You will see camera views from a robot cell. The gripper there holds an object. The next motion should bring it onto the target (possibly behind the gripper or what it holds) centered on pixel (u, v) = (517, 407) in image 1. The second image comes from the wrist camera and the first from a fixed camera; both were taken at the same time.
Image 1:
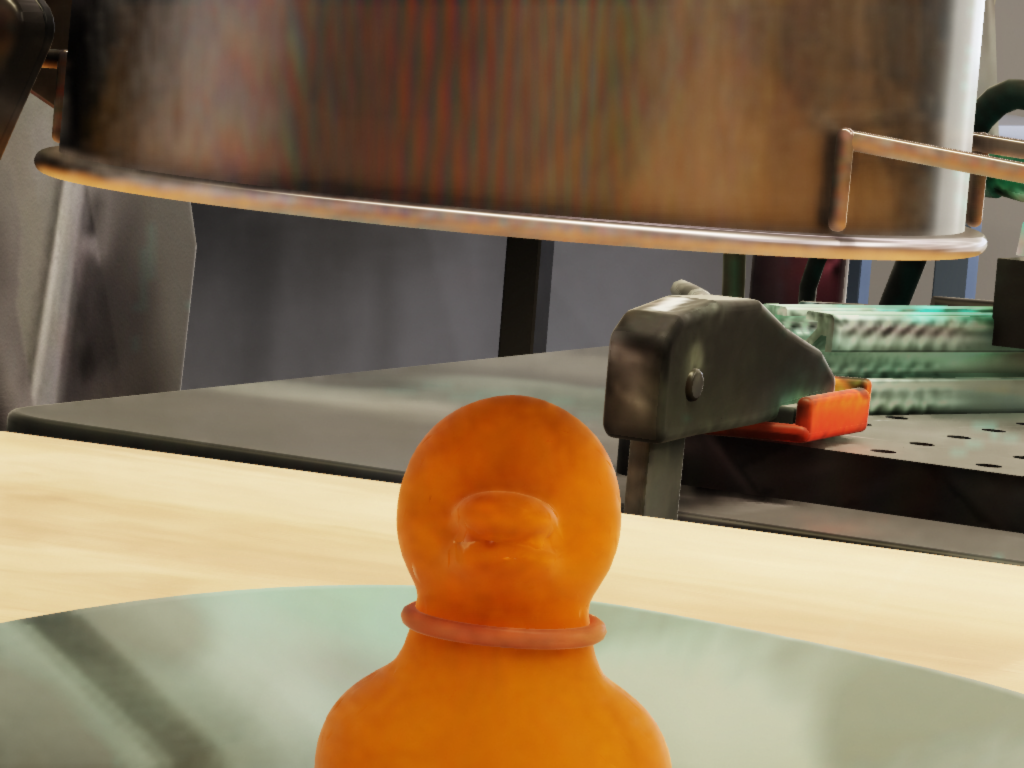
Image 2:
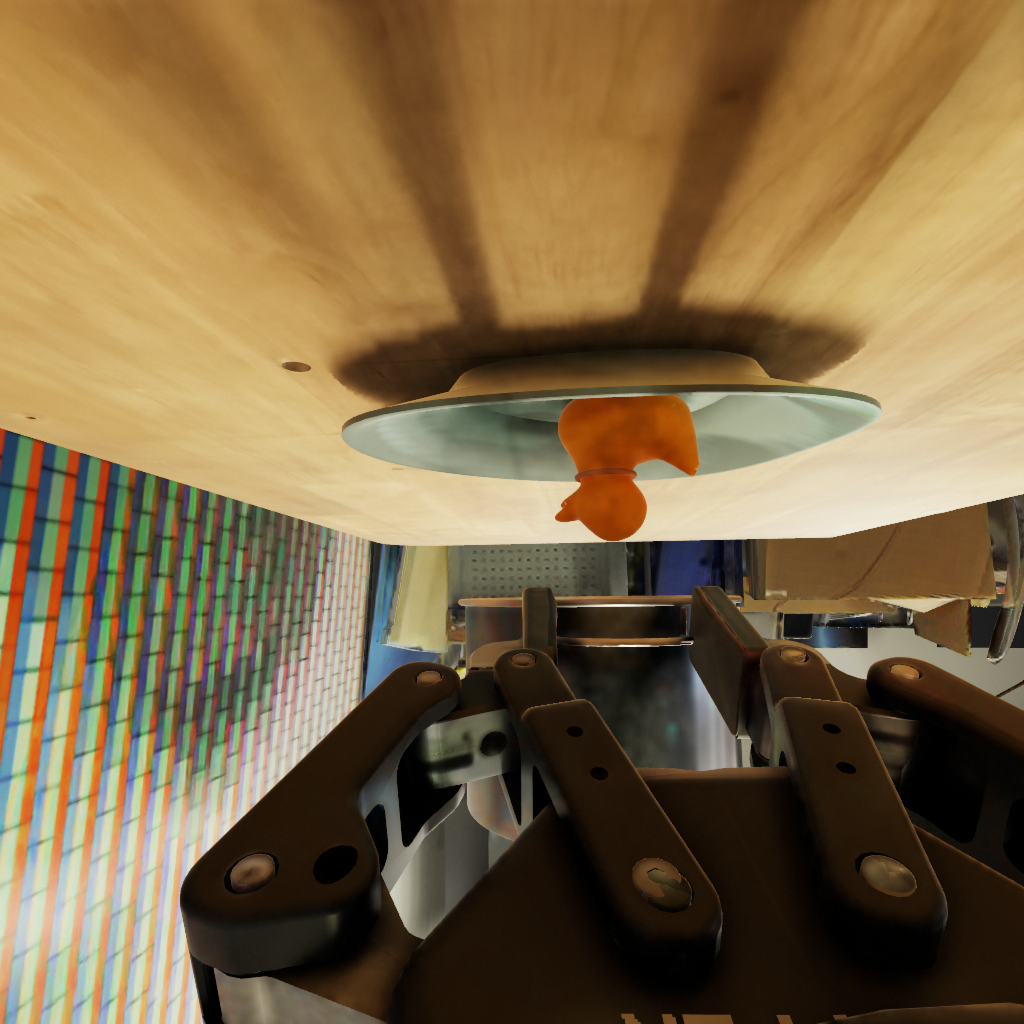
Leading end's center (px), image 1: (509, 211)
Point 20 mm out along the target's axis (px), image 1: (532, 214)
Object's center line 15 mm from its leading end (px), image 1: (522, 63)
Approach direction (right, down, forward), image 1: [-0.08, 0.99, 0.09]
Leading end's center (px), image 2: (596, 596)
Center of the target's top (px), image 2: (614, 537)
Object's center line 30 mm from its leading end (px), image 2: (598, 685)
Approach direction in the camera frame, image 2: [-0.01, -0.99, 0.14]
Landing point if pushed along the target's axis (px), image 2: (594, 538)
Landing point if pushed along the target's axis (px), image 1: (493, 411)
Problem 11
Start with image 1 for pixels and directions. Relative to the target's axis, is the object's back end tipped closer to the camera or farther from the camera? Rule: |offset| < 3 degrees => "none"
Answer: none
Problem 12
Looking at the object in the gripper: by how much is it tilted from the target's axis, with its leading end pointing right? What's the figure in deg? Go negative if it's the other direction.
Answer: 0
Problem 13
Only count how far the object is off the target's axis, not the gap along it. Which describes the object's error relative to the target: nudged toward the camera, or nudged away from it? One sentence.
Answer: It's nudged toward the camera.
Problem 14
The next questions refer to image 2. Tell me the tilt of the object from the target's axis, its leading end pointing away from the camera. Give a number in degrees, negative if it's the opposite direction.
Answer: 0
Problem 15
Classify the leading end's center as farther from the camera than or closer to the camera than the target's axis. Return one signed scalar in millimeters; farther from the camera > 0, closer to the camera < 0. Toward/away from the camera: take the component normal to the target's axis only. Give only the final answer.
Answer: 0
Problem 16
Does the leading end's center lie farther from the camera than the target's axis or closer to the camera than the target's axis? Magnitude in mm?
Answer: 0 mm
